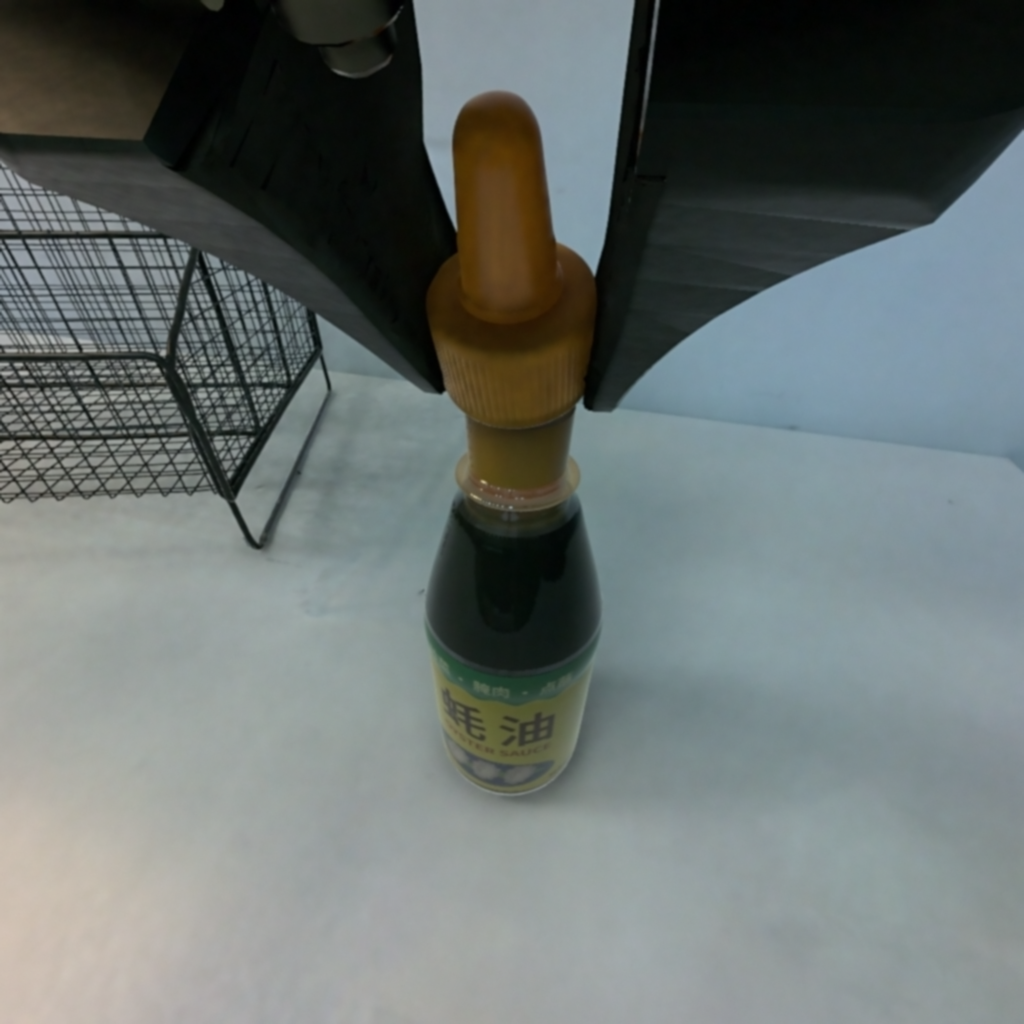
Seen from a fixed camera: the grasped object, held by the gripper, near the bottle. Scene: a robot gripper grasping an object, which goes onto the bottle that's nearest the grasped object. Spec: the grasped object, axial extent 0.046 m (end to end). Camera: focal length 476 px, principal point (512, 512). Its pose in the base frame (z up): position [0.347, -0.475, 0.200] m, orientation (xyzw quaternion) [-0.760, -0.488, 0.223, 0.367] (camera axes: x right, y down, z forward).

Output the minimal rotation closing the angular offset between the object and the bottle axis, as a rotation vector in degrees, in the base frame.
[-16, -20, 0]
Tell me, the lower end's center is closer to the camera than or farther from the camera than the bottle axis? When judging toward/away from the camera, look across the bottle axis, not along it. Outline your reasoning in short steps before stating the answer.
Lower end at (517, 368), bottle at (519, 402)
Gap along the axis ≈ 9.2 mm
Pushed straight on, it lands at (516, 409)
Its miss has a component of 6.5 px closer to the camera
Scale that way ≈ 2.06 px/mm
Offset = 6.5 / 2.06 = 3.2 mm
Answer: closer
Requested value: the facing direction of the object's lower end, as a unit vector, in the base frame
[-0.34, 0.26, -0.90]
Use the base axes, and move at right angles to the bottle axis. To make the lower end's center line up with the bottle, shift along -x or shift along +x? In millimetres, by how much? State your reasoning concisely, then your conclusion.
Move right ≈ 0.7 mm, along [0.45, 0.90, 0.00]
Move farther from the camera ≈ 3.2 mm, along [-0.90, 0.45, 0.00]
x: 0.7 × 0.45 + 3.2 × -0.9 = -2.6 mm
Answer: 2.6 mm -x
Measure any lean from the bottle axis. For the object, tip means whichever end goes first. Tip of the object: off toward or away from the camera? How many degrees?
Away, 25°
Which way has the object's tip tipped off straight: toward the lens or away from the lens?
Away from the lens, by 25°.
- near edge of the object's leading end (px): (518, 430)
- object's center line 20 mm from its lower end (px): (510, 285)
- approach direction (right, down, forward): [-0.02, 0.78, 0.63]
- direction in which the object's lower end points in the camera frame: [0.08, 0.43, 0.90]
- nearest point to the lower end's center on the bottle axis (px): (521, 363)
